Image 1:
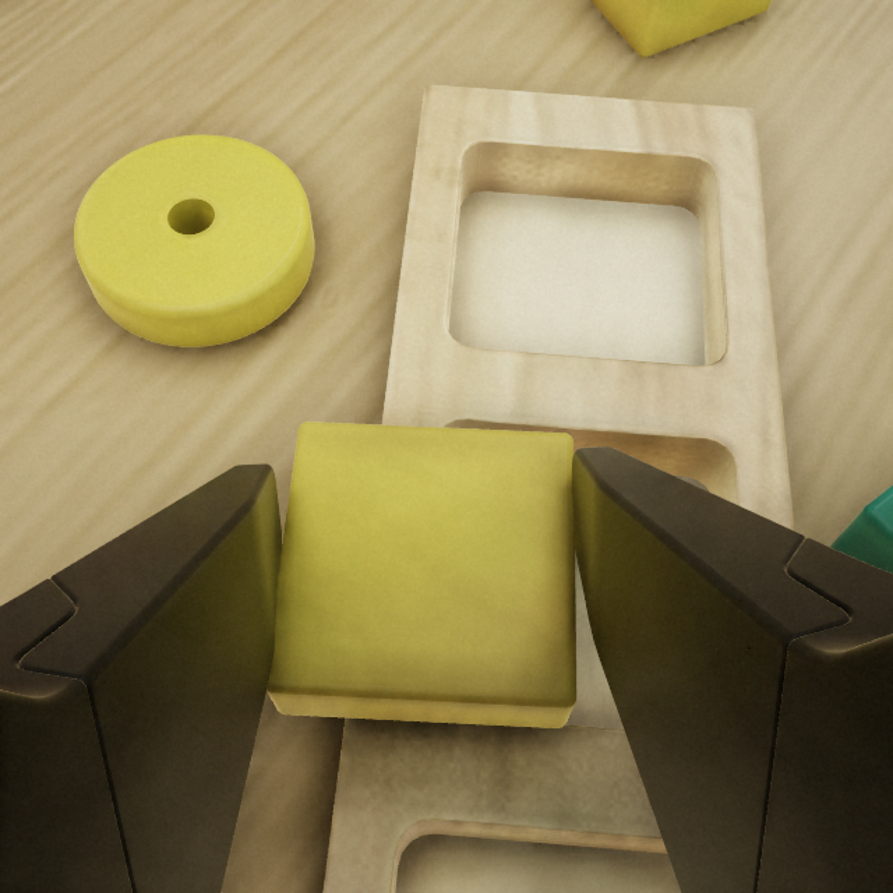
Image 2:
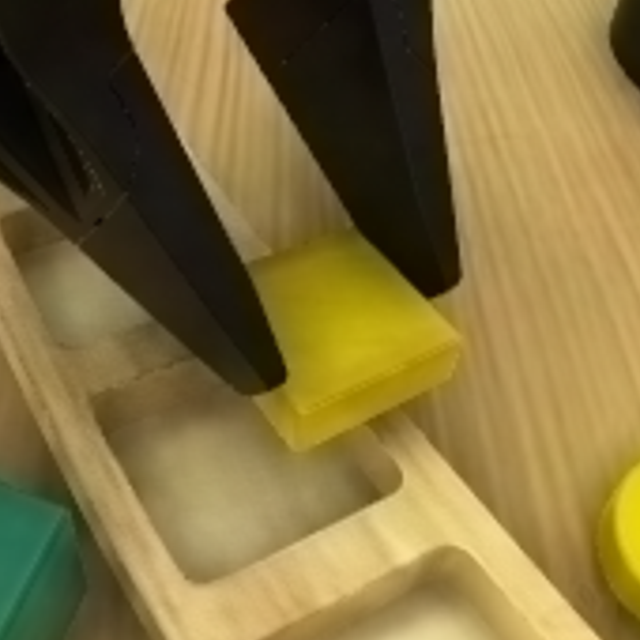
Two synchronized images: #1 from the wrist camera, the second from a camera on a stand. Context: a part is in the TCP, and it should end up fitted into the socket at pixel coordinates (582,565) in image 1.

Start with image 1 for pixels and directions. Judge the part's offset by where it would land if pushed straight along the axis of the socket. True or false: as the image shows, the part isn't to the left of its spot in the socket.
False
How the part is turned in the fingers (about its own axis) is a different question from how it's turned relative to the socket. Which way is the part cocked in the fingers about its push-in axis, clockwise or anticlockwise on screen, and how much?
clockwise, 6.2°
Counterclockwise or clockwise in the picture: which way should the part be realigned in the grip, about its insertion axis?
counterclockwise
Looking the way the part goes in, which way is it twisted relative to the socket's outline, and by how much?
Counterclockwise, 1.9°
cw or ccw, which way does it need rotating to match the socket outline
cw
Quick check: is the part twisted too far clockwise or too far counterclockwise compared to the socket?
counterclockwise
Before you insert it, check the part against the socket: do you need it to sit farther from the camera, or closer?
Farther
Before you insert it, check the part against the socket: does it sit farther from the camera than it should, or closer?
Closer
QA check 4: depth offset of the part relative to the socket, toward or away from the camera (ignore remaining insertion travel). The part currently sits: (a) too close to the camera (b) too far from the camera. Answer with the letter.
a
